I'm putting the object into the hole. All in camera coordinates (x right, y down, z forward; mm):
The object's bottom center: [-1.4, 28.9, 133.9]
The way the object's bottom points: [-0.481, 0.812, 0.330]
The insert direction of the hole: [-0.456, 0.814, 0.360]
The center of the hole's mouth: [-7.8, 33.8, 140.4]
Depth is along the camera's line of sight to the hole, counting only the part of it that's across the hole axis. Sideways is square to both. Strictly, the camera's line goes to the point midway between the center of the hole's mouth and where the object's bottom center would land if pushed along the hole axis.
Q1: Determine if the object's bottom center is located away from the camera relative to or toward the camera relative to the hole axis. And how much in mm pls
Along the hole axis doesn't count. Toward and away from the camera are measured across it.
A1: Toward, 3 mm
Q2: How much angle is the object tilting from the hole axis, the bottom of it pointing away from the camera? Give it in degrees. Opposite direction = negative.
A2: -2
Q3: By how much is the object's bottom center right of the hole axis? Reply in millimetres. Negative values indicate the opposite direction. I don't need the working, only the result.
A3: 3
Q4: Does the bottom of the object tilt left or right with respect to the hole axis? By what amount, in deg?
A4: Left, 1 degree
